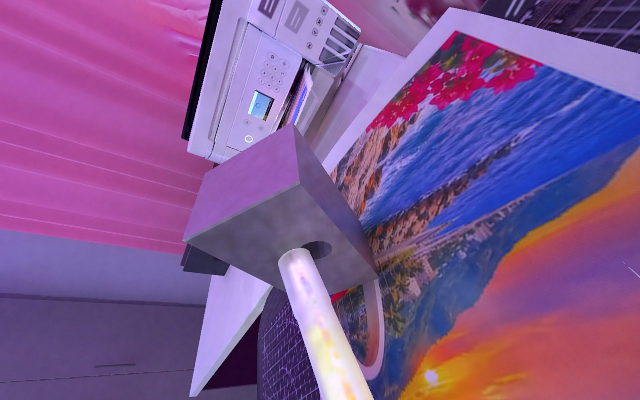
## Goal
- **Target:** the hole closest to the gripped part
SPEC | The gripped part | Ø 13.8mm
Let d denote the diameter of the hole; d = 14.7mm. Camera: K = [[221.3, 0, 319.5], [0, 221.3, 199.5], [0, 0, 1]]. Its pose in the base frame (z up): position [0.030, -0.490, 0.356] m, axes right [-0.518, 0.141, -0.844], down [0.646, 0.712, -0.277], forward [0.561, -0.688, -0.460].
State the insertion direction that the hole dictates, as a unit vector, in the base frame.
[0.00, -1.00, 0.00]

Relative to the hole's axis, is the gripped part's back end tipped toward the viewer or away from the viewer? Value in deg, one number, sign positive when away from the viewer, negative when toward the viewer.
-2

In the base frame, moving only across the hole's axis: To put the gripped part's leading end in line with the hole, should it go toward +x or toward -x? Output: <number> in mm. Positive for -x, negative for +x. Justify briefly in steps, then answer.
Move to the right ≈ 9.5 mm, along [-0.53, 0.00, -0.85]
Move away from the viewer ≈ 1.1 mm, along [0.85, 0.00, -0.53]
x: 9.5 × -0.53 + 1.1 × 0.85 = -4.1 mm
Answer: 4.1

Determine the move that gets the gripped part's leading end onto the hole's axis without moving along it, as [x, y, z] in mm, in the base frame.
[-4.1, 0.0, -8.6]

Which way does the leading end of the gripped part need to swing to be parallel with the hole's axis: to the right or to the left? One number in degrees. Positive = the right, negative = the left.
15

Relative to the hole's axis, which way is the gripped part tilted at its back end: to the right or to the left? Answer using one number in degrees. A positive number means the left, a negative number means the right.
-15
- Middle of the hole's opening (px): (315,250)
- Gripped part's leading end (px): (293,256)
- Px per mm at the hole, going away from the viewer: 1.2
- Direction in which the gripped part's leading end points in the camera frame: [-0.39, -0.64, 0.67]
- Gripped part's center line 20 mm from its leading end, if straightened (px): (296,306)
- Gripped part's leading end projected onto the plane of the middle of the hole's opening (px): (293,252)
